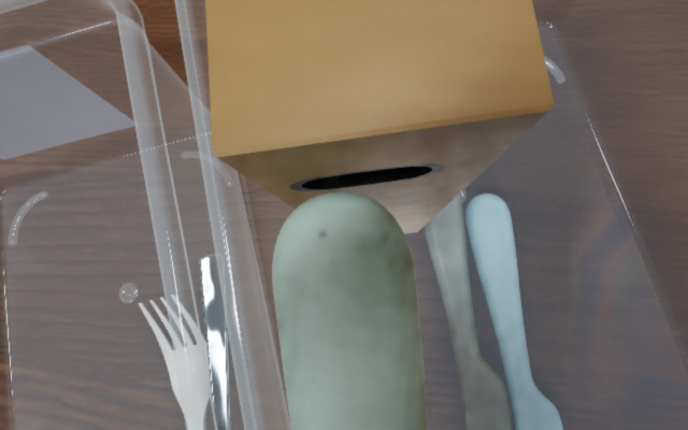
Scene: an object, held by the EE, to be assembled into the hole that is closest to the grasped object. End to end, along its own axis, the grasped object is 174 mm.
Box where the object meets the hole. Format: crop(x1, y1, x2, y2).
crop(110, 30, 510, 430)
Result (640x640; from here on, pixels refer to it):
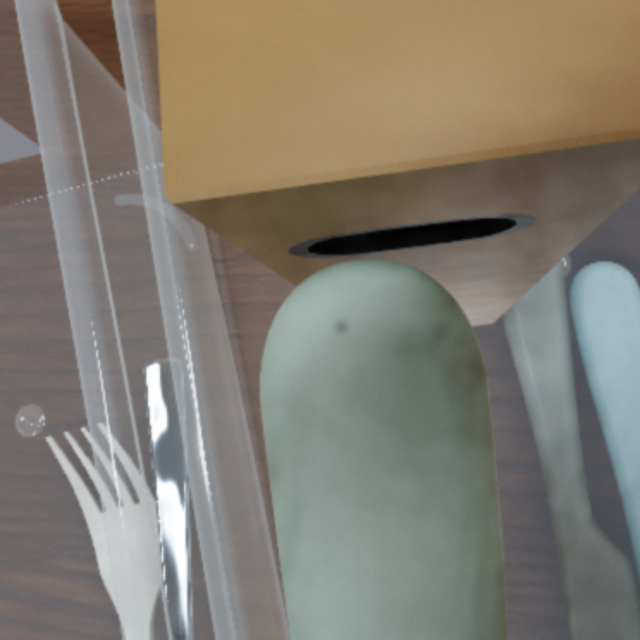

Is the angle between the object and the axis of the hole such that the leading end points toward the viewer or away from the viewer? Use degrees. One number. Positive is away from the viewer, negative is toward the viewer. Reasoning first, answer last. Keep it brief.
If it were straight, the object would be seen about 77° from end-on
It's seen about 77° from end-on
Its back end leans 77 - 77 = 0°
Final answer: 0

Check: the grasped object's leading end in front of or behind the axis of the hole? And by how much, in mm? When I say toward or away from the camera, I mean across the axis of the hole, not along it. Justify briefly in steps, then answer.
Leading end at x=357, y=260, hole at x=410, y=237
Gap along the axis ≈ 3.0 mm
Pushed straight in, it lands at x=354, y=232
Its miss has a component of 11.3 px toward the viewer
Scale that way ≈ 2.45 px/mm
Offset = 11.3 / 2.45 = 4.6 mm
Final answer: In front, 4.6 mm

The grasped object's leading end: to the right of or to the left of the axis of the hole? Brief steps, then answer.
Leading end at x=357, y=260, hole at x=410, y=237
Gap along the axis ≈ 3.0 mm
Pushed straight in, it lands at x=354, y=232
Its miss has a component of 55.5 px to the left
Scale that way ≈ 9.35 px/mm
Offset = 55.5 / 9.35 = 5.9 mm
Final answer: Left

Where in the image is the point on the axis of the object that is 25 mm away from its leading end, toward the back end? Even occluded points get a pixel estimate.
x=384, y=516

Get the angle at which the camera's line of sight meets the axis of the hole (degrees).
75°

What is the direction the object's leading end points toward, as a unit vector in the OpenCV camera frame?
[-0.11, -0.98, 0.16]

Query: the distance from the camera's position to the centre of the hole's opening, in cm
6.2 cm
